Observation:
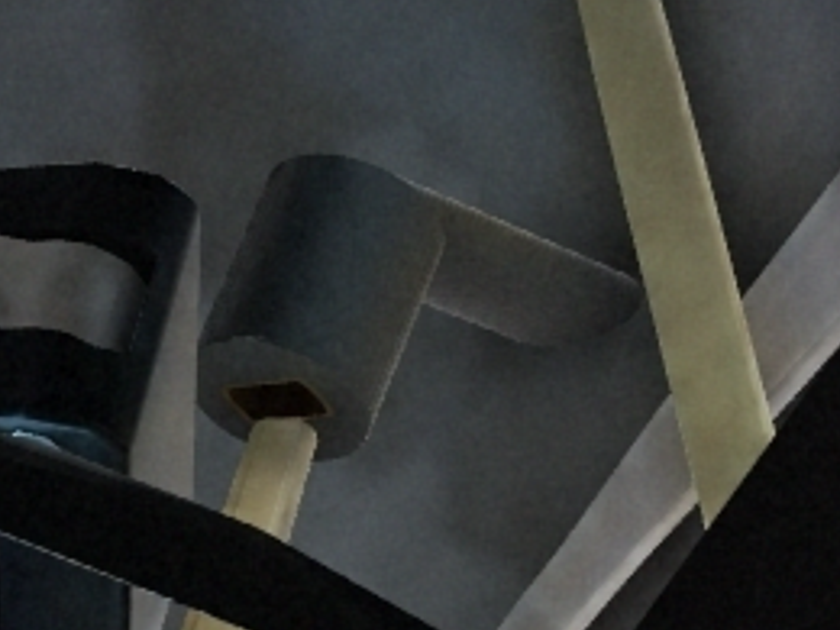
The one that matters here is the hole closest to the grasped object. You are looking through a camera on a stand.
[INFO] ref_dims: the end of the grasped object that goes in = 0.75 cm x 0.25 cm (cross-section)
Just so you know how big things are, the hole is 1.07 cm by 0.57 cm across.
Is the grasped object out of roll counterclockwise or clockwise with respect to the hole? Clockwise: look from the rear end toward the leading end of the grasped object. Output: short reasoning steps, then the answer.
Across its leading end, its midline runs from [258, 423] to [318, 425]
Matched to the hole, that would run from [261, 429] to [315, 420]
So it's rolled about 16° clockwise
=> clockwise
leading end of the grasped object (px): [288, 424]
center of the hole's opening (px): [277, 401]
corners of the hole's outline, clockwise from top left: [223, 388], [303, 380], [330, 413], [250, 421]
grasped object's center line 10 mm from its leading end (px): [263, 497]
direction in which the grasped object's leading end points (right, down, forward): [0.25, -0.76, 0.61]
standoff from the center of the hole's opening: 3.6 mm
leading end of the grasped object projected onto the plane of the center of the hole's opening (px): [299, 398]
